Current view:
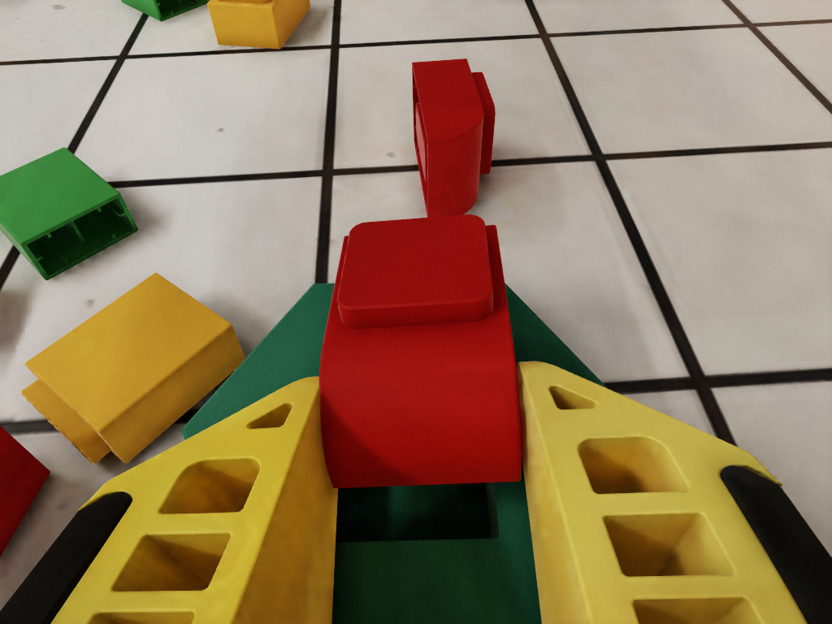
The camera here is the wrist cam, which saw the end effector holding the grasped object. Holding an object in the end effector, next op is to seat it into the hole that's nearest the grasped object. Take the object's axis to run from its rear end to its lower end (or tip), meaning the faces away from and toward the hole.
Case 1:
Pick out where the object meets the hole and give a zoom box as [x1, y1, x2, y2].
[170, 124, 670, 624]
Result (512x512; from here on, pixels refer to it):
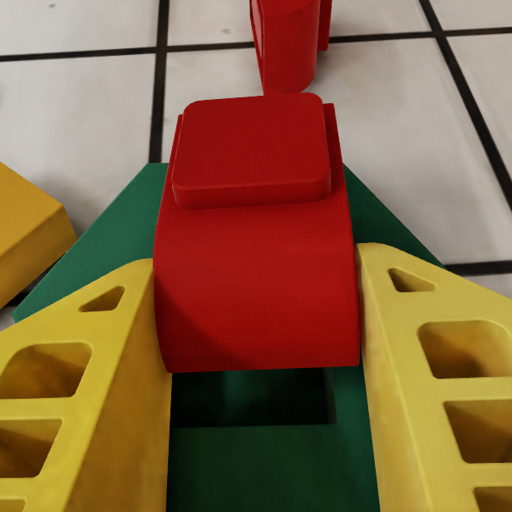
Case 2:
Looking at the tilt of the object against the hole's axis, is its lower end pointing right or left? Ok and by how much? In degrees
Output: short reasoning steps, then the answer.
Lower end at (262, 260)
20 mm back along its center line: (252, 182)
If it were straight, that would be at (261, 193)
The difference has a component of 8.8 px left
At about 5.87 px/mm, that's 8.8 / 5.87 = 1.5 mm
Its rear end leans asin(1.5 / 20) = 4° that way, so its lower end points right
=> 4° right
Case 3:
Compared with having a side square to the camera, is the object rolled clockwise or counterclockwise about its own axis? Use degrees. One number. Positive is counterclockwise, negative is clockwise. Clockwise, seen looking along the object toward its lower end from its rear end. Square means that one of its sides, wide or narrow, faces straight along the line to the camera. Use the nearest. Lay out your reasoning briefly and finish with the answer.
Across its lower end, its midline runs from (181, 265) to (345, 256)
Square to the camera, that would run from (181, 271) to (344, 250)
So it's rolled about 6° clockwise
=> -6
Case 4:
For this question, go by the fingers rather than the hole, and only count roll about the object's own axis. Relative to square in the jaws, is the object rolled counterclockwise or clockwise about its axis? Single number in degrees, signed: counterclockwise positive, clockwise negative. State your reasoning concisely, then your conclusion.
Across its lower end, its midline runs from (181, 265) to (345, 256)
Square in the fingers, that would run from (181, 265) to (345, 256)
So it's rolled about 0°
=> 0
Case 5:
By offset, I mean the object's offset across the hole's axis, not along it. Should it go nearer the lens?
Yes
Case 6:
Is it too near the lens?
No
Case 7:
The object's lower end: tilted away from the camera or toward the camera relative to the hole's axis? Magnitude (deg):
8° toward
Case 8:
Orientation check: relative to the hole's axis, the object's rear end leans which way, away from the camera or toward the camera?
away
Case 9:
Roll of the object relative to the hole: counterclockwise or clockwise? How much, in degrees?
2° clockwise
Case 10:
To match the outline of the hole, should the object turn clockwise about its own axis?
no
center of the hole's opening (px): (243, 305)
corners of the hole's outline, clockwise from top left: (171, 214), (314, 210), (337, 424), (152, 428)
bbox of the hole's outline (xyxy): [152, 210, 337, 428]
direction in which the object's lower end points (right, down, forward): [0.10, 0.75, 0.65]
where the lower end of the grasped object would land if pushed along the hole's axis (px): (263, 291)
